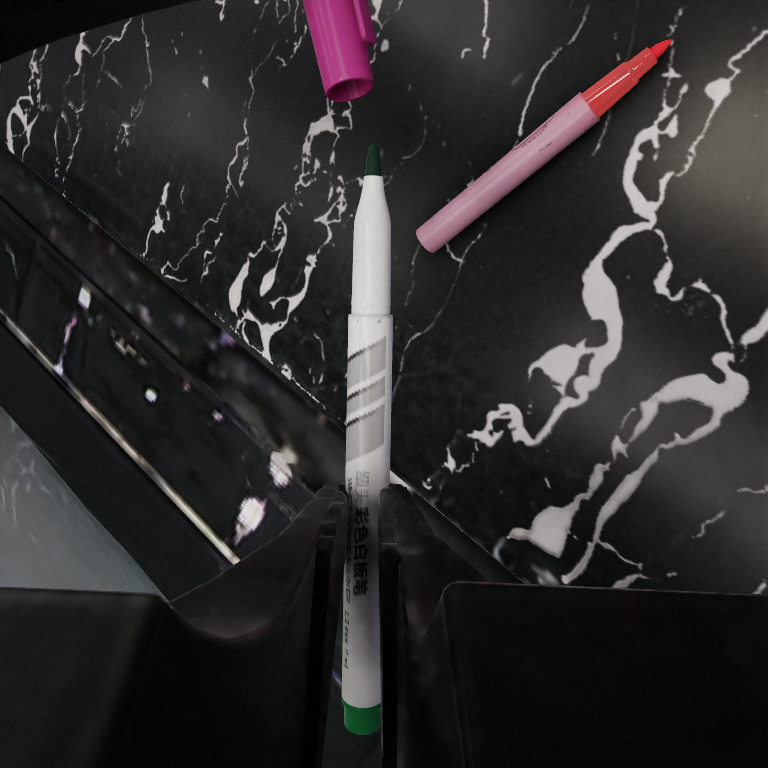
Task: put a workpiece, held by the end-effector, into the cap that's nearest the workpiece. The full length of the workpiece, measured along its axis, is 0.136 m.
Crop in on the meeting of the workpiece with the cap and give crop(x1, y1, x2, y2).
crop(260, 10, 530, 280)
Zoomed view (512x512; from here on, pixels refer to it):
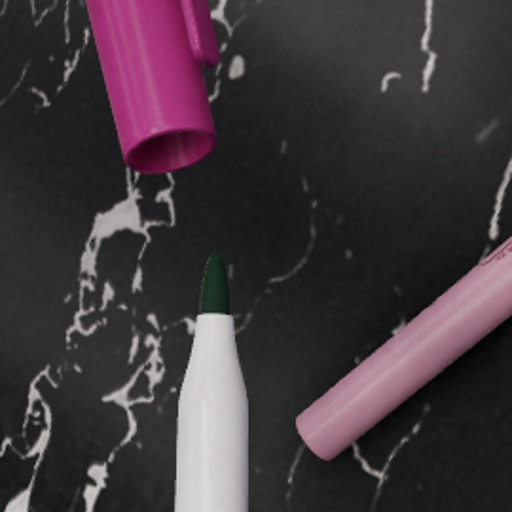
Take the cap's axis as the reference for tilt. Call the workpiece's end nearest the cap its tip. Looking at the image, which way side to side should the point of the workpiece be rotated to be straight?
Left
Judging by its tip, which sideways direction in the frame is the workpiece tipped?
Right
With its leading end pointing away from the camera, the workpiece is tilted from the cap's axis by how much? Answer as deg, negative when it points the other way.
-7
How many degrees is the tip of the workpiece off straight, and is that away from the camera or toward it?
7°, toward the camera
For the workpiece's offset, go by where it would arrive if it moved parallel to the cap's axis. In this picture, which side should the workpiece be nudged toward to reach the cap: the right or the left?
It should be nudged toward the left.
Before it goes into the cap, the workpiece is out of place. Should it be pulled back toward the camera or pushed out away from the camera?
Pushed out
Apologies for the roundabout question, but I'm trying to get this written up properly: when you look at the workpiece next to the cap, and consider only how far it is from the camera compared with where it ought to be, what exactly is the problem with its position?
It's too close to the camera
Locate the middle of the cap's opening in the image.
(171, 151)
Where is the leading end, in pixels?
(216, 253)
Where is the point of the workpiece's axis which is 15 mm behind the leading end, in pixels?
(213, 391)
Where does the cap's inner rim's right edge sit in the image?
(210, 141)
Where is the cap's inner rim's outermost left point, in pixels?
(131, 162)
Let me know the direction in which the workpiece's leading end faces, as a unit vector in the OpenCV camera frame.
[0.02, -0.99, -0.16]
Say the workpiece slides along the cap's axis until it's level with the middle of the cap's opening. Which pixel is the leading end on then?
(189, 137)
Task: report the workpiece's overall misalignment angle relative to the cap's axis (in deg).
16
